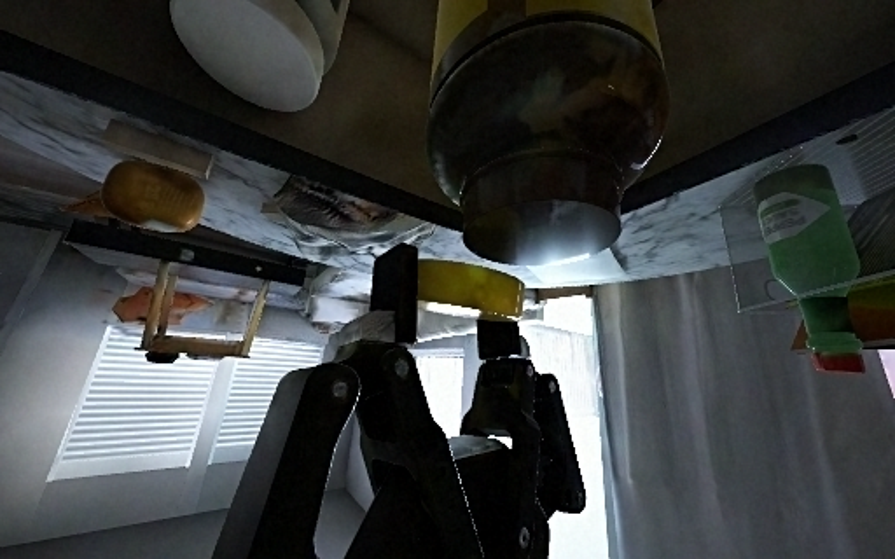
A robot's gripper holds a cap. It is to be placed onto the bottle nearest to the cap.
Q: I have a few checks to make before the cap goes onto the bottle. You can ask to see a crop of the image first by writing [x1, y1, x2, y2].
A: [320, 50, 820, 550]
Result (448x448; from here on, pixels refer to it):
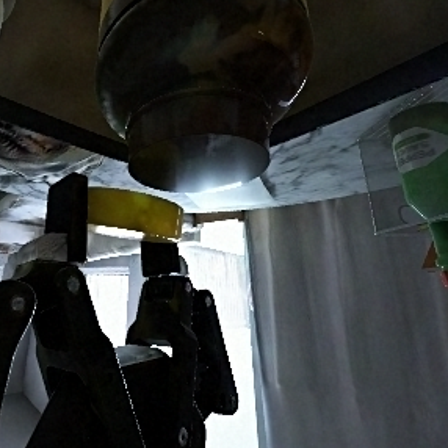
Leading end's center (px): (124, 203)
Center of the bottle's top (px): (193, 171)
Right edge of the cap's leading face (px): (184, 211)
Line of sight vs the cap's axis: 79°
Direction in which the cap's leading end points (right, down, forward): [0.17, -0.97, 0.19]
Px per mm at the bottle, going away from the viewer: 1.2
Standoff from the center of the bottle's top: 0.0043 m
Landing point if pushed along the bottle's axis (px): (125, 195)
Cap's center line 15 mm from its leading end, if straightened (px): (123, 233)
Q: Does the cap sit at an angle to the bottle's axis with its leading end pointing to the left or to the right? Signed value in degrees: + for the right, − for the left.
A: 7
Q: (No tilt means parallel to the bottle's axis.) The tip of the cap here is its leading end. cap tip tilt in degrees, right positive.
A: 7
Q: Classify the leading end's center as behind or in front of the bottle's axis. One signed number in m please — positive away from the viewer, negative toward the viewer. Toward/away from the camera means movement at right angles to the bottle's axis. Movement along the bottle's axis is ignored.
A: 0.0286
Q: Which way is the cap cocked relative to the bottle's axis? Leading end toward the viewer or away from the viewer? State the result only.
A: Toward
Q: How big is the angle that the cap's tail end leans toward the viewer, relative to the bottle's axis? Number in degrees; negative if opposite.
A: -5
